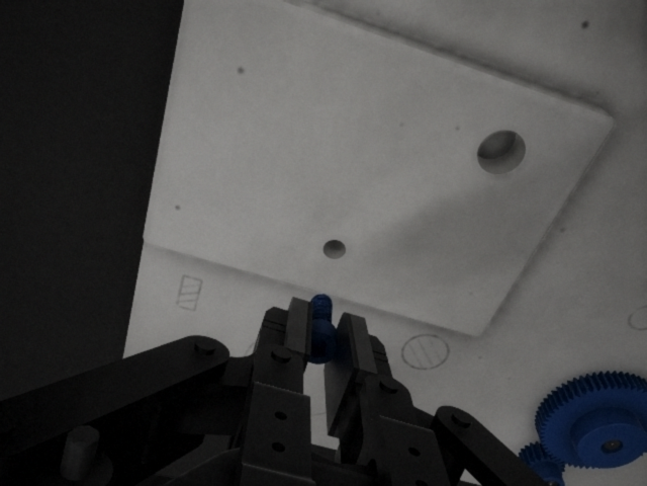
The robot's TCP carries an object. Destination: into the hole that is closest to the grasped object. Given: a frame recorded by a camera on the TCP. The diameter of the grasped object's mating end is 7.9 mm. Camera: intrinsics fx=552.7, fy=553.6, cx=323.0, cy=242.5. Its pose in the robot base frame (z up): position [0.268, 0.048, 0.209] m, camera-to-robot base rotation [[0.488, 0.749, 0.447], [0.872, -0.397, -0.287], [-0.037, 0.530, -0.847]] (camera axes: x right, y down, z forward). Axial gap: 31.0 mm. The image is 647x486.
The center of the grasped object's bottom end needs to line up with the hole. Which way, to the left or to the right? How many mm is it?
Right, 4 mm
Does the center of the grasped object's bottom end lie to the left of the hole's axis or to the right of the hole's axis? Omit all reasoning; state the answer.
Left
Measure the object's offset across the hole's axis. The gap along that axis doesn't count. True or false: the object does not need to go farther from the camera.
True
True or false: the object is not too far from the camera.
False
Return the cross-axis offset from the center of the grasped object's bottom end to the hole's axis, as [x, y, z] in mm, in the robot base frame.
[-0.8, 5.0, 0.0]
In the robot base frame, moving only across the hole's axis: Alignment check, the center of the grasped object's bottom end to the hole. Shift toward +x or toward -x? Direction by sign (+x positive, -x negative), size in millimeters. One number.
-1
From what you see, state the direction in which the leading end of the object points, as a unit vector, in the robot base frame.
[0.12, -0.07, -0.99]
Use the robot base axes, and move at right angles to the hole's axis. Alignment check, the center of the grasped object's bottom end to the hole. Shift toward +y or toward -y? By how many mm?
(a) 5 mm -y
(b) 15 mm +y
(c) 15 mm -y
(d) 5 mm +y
d
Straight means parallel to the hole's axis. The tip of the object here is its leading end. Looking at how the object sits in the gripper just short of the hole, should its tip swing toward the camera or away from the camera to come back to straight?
Its tip should swing 7.8° toward the camera.
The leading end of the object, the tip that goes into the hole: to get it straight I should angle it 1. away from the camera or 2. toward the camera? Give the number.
2
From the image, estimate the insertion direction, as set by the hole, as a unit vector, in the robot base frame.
[0.00, 0.00, -1.00]
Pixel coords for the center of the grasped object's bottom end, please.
(321, 303)
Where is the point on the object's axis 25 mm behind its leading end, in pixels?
(318, 343)
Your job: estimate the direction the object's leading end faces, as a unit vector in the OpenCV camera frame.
[0.04, -0.41, 0.91]
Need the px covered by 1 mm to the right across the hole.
2.5
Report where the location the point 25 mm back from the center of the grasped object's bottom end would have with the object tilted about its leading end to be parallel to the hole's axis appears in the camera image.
(318, 352)
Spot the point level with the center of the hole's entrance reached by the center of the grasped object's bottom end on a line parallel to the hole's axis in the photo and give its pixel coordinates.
(324, 256)
